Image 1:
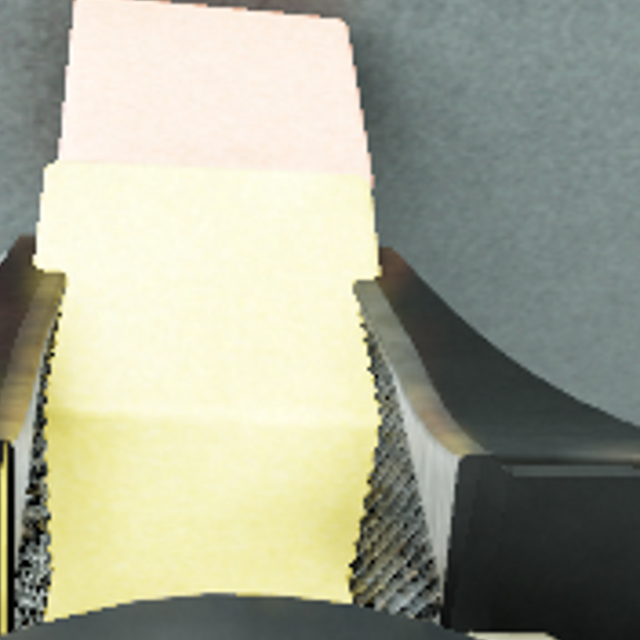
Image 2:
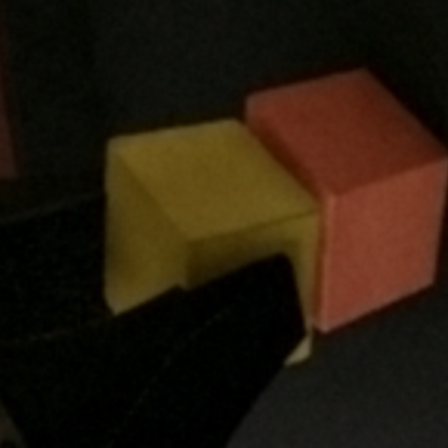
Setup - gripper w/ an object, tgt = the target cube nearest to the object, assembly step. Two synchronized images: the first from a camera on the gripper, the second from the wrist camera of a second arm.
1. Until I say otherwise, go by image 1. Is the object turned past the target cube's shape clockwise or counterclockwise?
counterclockwise

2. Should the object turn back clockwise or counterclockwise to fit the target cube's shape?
clockwise

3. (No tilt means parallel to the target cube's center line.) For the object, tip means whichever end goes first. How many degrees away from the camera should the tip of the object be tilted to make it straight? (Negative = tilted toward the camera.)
6°

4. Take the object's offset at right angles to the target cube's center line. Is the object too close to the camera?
Yes.

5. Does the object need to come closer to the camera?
No.

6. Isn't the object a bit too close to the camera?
Yes
